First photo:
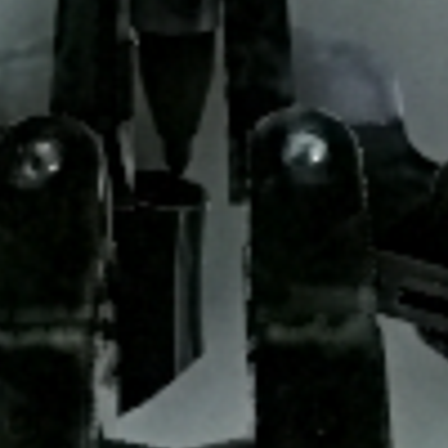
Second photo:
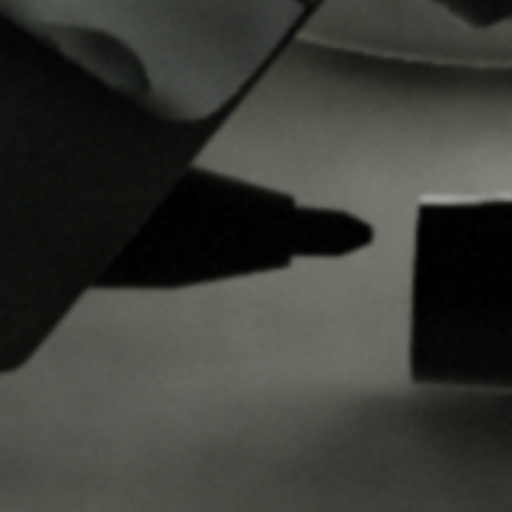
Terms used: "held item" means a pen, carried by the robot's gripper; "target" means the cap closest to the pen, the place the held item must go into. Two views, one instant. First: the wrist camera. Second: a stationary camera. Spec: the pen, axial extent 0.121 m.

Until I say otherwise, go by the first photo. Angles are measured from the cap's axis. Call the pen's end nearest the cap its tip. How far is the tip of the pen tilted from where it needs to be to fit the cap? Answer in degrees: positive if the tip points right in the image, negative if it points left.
+11°

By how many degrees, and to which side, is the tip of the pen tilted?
11° to the right

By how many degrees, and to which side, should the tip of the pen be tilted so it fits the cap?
11° to the left

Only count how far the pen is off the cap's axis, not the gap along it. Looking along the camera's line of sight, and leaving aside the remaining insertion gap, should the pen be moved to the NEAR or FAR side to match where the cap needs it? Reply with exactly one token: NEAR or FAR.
FAR

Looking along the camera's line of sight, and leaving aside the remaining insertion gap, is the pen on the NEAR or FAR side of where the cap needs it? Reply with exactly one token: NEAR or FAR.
NEAR

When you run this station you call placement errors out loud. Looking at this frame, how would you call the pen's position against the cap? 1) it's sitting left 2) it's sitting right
2

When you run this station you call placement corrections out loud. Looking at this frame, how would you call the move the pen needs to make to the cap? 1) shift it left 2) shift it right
1

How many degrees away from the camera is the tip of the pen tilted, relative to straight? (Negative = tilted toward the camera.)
7°

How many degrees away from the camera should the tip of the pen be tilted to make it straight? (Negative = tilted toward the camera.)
-7°

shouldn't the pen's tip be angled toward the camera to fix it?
yes
